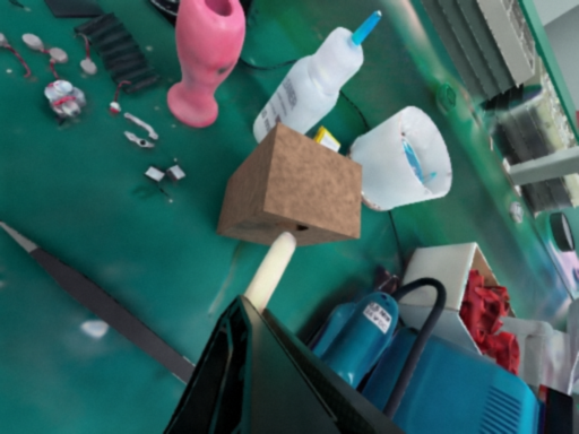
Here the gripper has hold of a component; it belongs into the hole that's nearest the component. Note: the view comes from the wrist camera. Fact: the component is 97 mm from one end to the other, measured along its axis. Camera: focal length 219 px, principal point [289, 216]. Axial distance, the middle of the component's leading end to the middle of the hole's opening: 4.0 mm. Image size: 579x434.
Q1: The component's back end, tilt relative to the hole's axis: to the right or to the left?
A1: Left
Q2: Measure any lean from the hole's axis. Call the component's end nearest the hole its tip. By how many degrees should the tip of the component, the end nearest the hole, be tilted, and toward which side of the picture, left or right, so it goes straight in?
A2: 21° to the left
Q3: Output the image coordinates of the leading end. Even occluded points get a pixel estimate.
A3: [290, 234]
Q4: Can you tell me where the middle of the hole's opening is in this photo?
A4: [292, 226]
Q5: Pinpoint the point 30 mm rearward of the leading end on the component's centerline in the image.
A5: [256, 295]
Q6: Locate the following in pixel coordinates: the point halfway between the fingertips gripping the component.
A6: [245, 314]
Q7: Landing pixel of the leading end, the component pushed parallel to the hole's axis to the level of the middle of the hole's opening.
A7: [291, 226]
